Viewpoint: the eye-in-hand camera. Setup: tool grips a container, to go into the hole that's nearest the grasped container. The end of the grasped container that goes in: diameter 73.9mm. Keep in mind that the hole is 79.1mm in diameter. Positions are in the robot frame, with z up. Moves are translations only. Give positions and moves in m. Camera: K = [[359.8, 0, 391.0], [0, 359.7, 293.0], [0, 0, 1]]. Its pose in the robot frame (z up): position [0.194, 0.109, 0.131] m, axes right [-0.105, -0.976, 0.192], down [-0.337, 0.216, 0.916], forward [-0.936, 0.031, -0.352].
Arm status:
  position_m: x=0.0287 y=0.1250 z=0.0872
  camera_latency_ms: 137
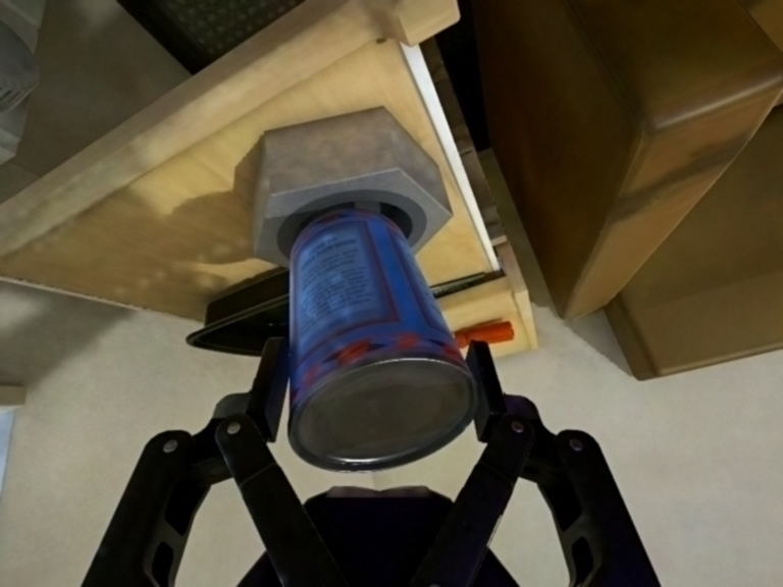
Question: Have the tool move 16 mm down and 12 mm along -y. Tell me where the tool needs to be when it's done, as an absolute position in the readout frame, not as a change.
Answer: x=0.0287 y=0.1130 z=0.0712
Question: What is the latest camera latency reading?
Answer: 137 ms
